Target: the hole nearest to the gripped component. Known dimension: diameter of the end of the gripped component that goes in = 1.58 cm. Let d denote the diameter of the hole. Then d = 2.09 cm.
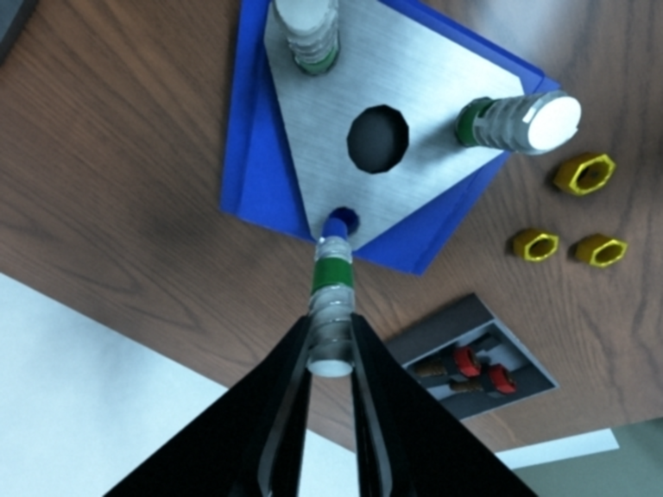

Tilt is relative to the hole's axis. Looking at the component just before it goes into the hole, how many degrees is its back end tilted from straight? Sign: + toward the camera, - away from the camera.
-11°

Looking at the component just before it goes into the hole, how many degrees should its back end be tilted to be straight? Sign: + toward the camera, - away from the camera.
+11°

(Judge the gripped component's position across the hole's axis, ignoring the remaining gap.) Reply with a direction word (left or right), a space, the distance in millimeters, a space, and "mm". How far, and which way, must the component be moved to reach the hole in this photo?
right 5.8 mm
